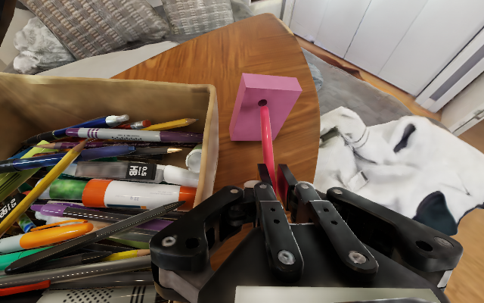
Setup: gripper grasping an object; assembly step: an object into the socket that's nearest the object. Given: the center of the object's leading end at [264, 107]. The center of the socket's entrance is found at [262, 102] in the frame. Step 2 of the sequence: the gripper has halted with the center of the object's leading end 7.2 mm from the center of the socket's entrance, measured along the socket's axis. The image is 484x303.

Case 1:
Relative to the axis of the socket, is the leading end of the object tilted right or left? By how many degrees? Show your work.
Leading end at [264, 107]
50 mm back along its center line: [267, 147]
If it were straight, that would be at [275, 146]
The difference has a component of 8.3 px left
At about 1.09 px/mm, that's 8.3 / 1.09 = 7.6 mm
Its back end leans asin(7.6 / 50) = 9° that way, so its leading end points right
Final answer: 9° right
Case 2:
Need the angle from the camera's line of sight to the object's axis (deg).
47
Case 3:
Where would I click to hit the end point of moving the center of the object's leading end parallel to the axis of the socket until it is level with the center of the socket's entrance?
[262, 102]
